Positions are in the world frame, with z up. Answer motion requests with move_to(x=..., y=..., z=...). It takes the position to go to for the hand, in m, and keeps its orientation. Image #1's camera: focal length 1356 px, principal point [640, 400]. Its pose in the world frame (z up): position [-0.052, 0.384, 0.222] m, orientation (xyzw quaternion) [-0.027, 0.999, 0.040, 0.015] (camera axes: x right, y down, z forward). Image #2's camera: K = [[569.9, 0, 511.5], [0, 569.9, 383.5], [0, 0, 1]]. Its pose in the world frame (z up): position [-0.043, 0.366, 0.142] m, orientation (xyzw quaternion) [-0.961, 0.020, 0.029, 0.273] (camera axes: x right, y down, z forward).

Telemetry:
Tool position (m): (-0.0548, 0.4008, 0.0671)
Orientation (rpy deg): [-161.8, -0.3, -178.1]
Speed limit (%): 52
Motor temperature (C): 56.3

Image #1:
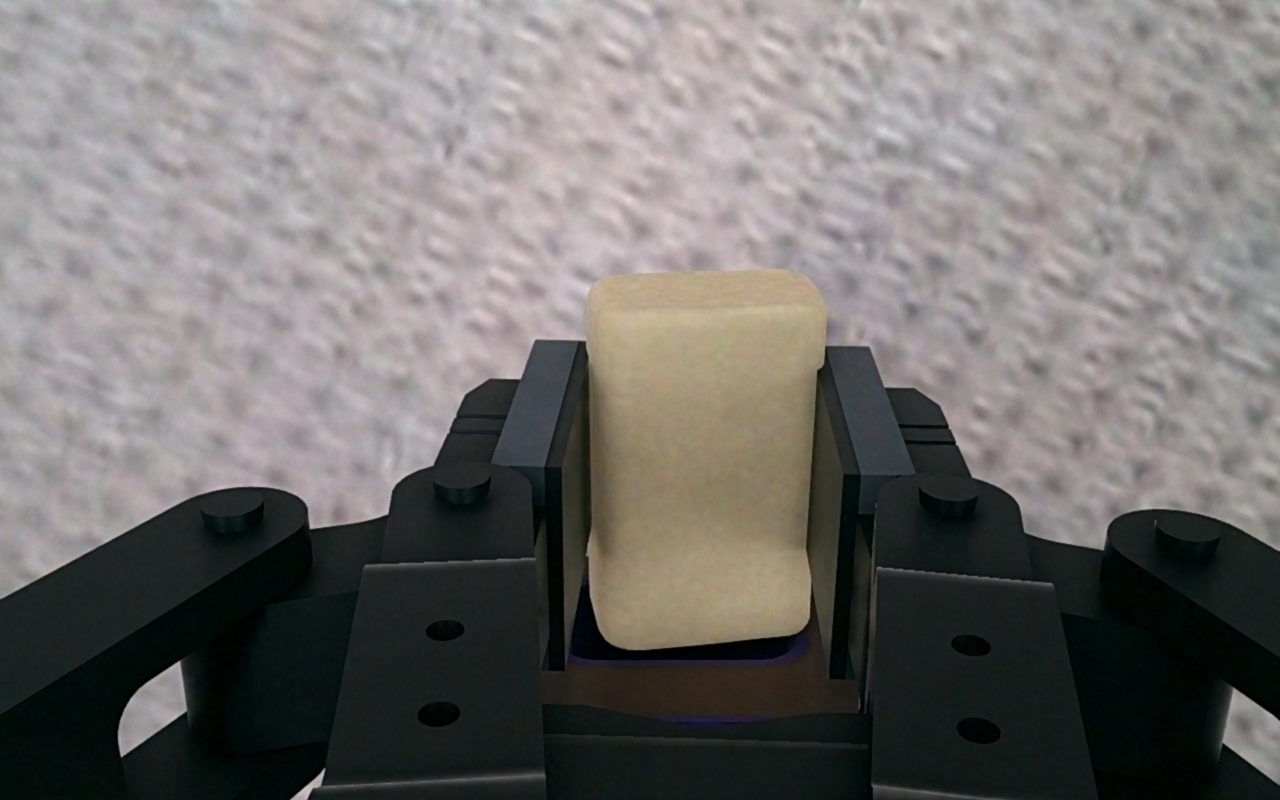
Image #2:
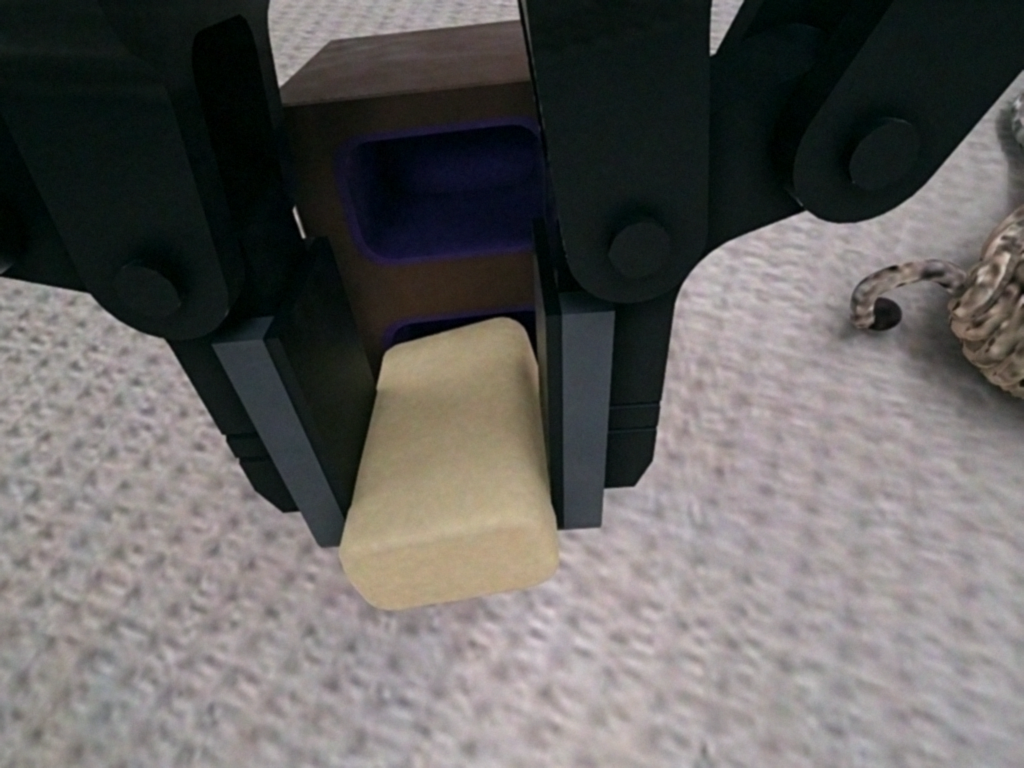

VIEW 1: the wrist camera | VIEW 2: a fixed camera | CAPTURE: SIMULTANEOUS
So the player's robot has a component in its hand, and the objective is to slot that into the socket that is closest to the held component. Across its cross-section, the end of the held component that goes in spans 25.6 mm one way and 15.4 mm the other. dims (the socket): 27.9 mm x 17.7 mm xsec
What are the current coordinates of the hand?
(-0.0548, 0.4008, 0.0671)
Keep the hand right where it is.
move_to(x=-0.0548, y=0.4008, z=0.0671)
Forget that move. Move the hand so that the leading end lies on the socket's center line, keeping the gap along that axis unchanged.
move_to(x=-0.0525, y=0.4008, z=0.0668)
